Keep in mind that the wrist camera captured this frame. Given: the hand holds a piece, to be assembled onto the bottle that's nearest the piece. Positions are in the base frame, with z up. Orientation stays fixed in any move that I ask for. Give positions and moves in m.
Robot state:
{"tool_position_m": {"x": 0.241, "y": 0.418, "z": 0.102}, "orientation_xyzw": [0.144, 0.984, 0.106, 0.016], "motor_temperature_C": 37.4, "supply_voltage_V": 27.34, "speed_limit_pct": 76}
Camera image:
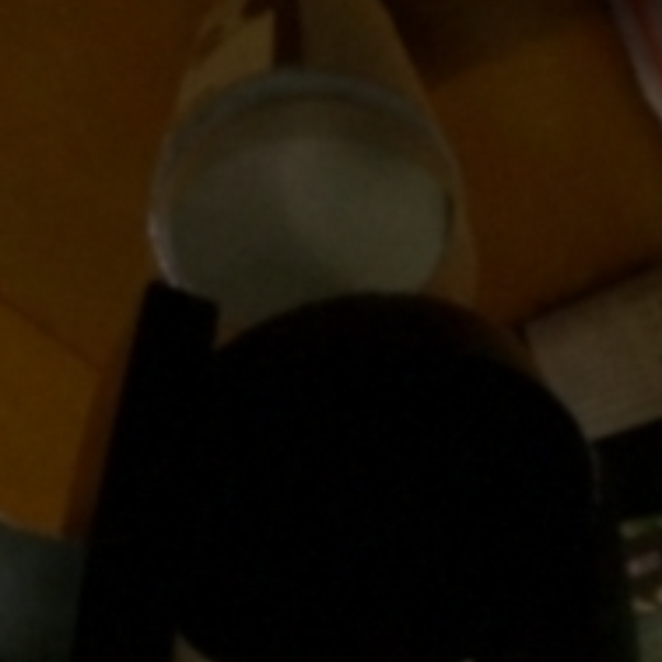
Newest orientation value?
[0.144, 0.984, 0.106, 0.016]

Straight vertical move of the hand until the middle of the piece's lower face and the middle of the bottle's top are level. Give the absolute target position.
{"x": 0.241, "y": 0.418, "z": 0.067}
